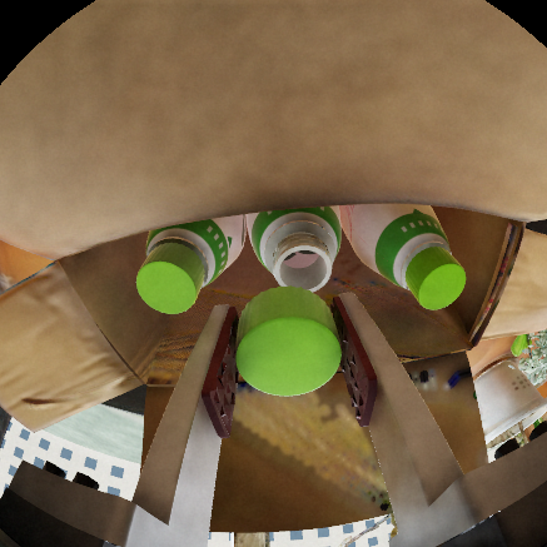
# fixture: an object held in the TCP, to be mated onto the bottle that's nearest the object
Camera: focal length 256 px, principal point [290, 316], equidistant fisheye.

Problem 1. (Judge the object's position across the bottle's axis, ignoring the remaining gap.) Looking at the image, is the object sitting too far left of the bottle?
Yes
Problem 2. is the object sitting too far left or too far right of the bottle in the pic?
too far left
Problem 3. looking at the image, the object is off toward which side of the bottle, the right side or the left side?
the left side
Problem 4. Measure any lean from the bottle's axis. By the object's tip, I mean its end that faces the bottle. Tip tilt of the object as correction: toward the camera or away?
As correction, the tip should be tilted 10° toward the camera.
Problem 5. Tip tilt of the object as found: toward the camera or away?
As found, the tip is tilted 10° away from the camera.
